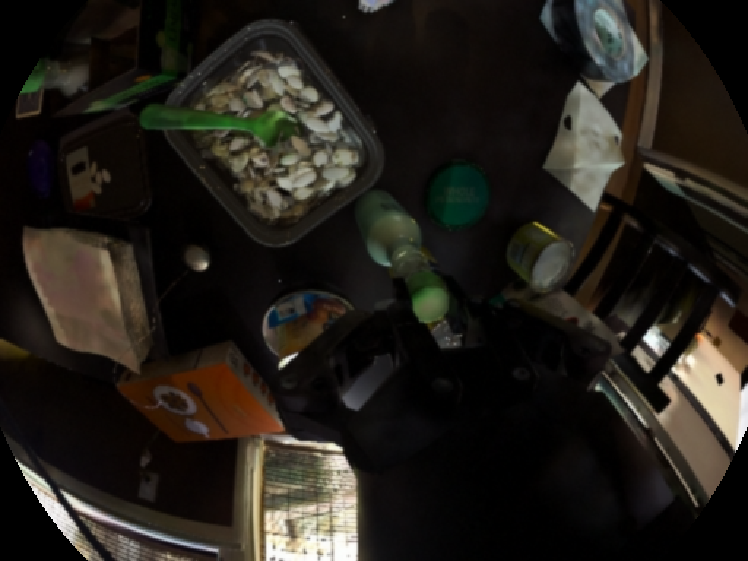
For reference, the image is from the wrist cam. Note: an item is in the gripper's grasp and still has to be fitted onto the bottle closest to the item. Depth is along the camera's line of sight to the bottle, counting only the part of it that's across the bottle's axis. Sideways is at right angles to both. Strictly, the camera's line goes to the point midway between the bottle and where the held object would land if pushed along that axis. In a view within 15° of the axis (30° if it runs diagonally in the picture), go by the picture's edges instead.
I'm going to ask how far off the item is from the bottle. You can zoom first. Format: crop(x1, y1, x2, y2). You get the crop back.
crop(330, 210, 480, 360)
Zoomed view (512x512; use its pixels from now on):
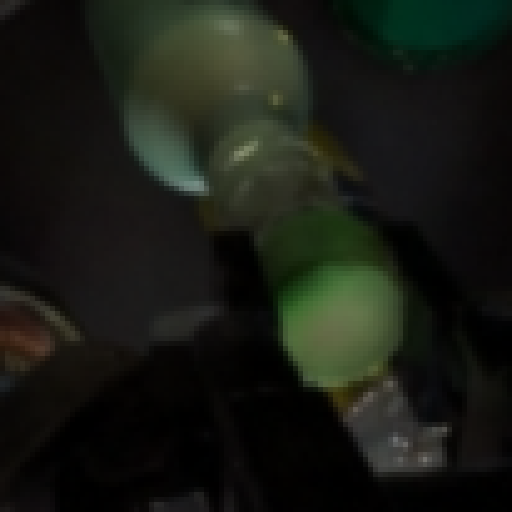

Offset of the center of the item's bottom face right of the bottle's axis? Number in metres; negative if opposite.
-0.0005

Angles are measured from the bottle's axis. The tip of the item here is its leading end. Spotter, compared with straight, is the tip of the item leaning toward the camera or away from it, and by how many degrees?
Away from the camera, 9°
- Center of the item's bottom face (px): [316, 273]
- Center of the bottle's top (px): [303, 246]
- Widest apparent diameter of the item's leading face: 139 px
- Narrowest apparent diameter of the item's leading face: 121 px
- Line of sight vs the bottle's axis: 37 degrees
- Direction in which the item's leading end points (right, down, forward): [-0.04, -0.43, 0.90]
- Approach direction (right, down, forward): [-0.17, -0.51, 0.84]
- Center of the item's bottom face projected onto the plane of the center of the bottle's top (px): [301, 248]
